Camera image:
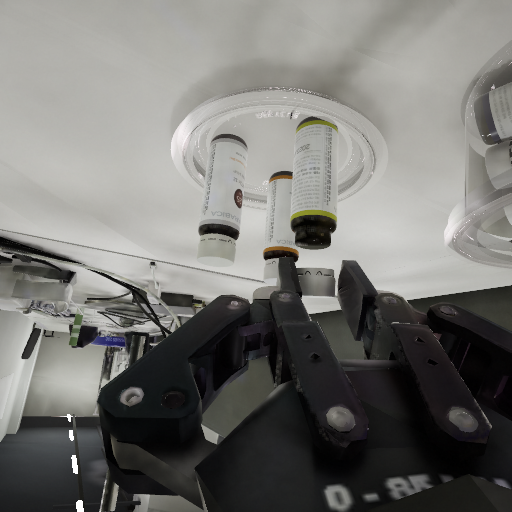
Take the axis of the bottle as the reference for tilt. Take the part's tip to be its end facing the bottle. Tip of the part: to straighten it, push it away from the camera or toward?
Away
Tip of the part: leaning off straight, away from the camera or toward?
Toward
